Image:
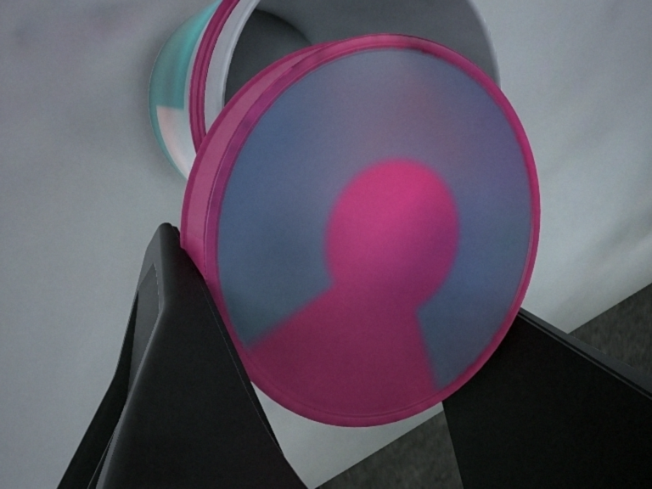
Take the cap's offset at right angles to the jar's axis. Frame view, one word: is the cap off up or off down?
down
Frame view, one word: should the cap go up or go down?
up
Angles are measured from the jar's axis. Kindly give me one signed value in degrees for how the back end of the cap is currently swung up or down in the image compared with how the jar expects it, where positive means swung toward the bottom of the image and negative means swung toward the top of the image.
-4.7°
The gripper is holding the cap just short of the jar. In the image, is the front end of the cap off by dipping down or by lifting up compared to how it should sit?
down
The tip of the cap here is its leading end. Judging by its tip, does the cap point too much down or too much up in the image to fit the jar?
down
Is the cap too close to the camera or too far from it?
Too close
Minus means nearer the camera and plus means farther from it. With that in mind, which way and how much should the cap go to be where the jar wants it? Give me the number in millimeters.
+2 mm
